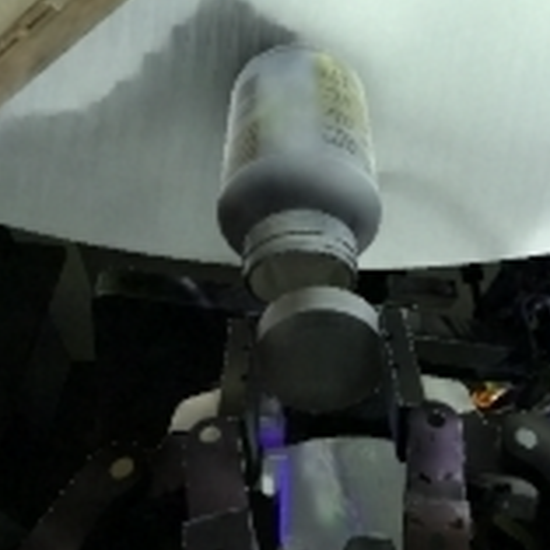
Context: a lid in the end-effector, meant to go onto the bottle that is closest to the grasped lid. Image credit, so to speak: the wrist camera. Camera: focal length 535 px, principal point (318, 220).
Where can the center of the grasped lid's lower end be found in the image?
(319, 339)

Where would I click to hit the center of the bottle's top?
(300, 283)

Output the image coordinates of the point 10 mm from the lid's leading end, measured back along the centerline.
(320, 361)

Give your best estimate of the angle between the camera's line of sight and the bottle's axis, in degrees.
55.4°

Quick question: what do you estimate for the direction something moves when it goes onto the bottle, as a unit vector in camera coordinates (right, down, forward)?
[-0.03, -0.75, 0.66]

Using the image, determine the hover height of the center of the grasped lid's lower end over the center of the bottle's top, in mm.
13 mm

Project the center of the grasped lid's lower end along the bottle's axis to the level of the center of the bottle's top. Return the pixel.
(318, 304)

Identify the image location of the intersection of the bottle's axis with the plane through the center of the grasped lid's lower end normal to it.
(301, 319)

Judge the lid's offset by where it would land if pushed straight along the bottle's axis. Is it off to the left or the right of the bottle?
right

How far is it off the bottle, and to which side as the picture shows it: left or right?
6 mm to the right

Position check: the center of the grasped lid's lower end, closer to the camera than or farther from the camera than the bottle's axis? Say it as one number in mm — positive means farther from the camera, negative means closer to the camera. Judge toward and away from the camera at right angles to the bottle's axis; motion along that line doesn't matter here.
13

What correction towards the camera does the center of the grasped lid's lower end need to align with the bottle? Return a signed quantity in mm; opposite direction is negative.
13

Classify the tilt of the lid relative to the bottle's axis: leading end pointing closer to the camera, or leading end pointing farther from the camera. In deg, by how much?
Farther, 22.2°

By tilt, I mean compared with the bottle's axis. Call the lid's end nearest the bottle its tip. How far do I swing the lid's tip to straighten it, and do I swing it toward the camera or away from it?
22.2°, toward the camera
